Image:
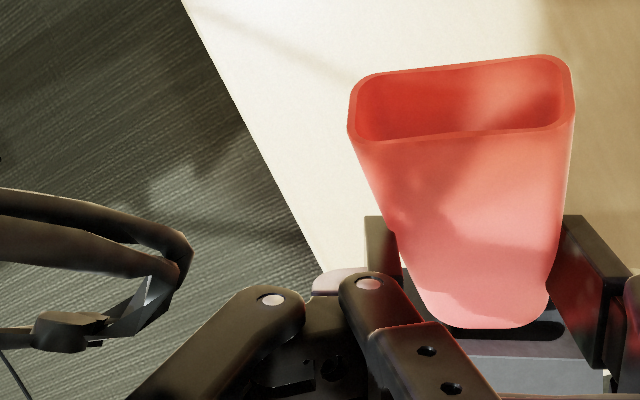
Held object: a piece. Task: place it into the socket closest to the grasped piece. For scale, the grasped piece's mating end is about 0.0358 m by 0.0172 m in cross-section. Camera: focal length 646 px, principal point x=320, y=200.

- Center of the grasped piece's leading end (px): x=487, y=308
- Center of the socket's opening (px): x=502, y=316
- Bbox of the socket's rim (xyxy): [442, 294, 565, 341]
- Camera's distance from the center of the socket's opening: 22.2 cm
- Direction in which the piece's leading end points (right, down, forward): [0.27, 0.52, 0.81]
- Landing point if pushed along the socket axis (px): x=488, y=318

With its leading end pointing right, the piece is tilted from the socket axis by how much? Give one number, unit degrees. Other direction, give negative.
-0.2

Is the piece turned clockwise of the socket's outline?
No.

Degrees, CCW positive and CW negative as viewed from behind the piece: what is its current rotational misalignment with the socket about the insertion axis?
3.1°

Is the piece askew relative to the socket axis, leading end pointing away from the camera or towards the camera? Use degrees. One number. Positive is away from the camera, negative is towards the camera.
20.3

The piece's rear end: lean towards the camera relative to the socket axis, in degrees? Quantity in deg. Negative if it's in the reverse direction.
20.3
